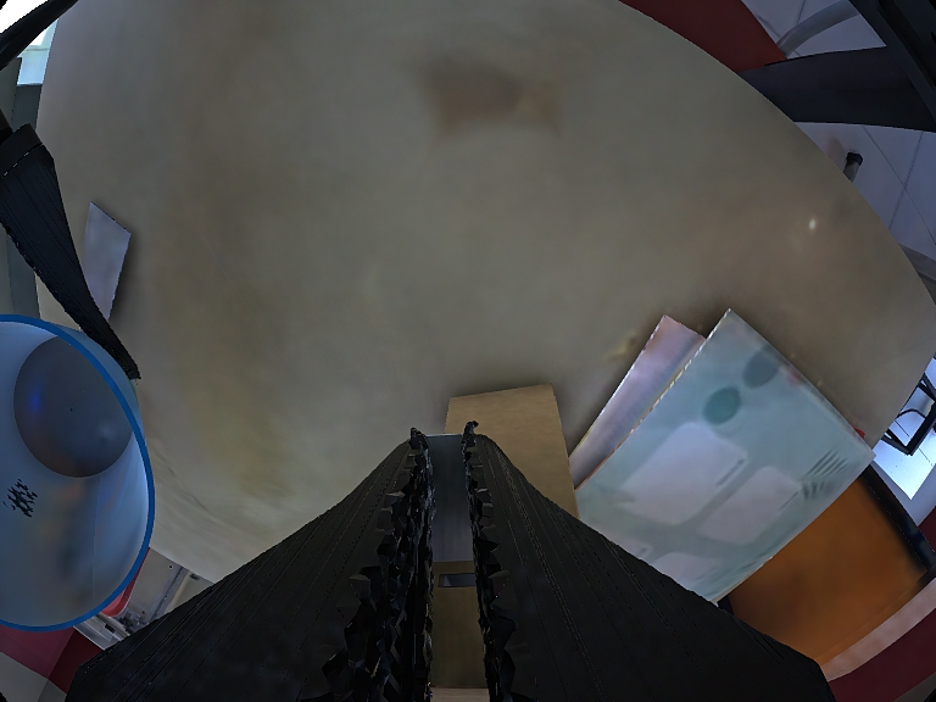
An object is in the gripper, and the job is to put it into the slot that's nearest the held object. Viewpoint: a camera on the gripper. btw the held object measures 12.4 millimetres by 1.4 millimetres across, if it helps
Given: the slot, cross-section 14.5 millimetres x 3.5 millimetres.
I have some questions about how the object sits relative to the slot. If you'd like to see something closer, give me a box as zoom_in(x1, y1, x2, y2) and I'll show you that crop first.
zoom_in(340, 380, 610, 650)
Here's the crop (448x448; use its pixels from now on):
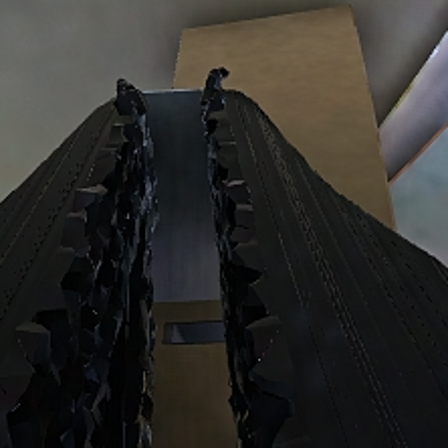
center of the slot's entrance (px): (218, 331)
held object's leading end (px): (194, 299)
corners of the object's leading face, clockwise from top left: (151, 299), (237, 294), (238, 298), (150, 303)
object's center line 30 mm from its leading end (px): (178, 98)
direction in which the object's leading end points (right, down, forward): [0.07, 1.00, -0.04]
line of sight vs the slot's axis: 32 degrees
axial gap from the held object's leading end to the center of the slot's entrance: 9.9 mm
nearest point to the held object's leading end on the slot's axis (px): (204, 298)
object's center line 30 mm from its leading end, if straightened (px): (135, 156)
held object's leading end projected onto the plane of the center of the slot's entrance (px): (209, 332)
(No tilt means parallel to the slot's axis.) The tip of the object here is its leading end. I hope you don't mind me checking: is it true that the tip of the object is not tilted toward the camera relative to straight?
No
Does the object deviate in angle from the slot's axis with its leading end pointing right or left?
left
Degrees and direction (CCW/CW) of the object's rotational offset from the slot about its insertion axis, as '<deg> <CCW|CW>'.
9 CCW
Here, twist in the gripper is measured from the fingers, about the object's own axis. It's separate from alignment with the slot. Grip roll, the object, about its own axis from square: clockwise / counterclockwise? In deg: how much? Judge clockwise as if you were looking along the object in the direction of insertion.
counterclockwise, 1 degree
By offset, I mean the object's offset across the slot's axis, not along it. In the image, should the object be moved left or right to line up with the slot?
Right
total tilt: 30 degrees
